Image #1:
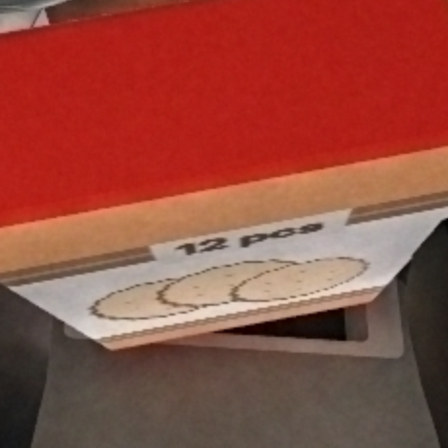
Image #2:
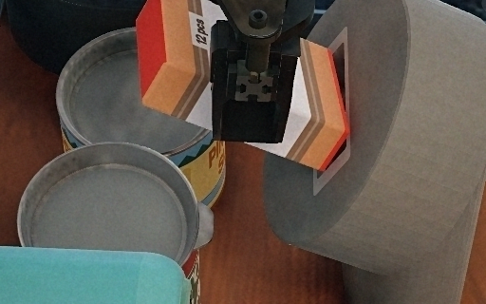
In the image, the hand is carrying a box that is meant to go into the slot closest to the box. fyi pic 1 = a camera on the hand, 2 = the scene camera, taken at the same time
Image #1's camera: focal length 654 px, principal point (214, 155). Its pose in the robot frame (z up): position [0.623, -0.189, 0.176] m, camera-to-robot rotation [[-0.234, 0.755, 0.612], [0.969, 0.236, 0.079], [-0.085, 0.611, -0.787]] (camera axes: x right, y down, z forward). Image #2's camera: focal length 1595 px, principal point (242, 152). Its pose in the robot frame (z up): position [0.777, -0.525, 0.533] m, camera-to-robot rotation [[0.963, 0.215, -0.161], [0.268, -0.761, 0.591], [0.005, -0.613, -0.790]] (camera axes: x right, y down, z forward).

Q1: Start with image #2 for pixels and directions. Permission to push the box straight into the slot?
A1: No. Turn the box 14 degrees clockwise, as seen from its rear end. Then push it straight in.
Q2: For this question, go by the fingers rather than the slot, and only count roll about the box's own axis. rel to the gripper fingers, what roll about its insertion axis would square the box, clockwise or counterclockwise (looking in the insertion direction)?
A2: clockwise
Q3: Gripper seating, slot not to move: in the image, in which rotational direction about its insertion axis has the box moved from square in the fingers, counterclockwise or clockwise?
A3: Counterclockwise
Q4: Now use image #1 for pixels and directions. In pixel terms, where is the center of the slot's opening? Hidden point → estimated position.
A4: (229, 278)
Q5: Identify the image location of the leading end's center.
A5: (229, 275)
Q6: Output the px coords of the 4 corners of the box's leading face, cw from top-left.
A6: (92, 250), (346, 203), (373, 302), (103, 353)
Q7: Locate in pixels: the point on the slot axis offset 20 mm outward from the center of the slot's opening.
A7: (225, 249)
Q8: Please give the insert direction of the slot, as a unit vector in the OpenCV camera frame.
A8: [0.05, 0.40, 0.92]
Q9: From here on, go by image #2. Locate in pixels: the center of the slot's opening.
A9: (330, 109)
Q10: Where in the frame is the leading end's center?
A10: (328, 109)
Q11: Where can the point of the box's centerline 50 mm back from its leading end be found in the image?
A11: (204, 61)
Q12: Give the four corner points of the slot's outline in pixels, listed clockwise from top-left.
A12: (343, 41), (346, 149), (316, 179), (315, 72)
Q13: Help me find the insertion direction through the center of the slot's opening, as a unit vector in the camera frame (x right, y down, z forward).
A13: [0.87, 0.31, 0.37]
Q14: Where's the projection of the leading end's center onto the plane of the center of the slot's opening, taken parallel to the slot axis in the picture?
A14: (329, 110)
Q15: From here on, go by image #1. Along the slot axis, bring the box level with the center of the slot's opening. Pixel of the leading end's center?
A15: (229, 276)
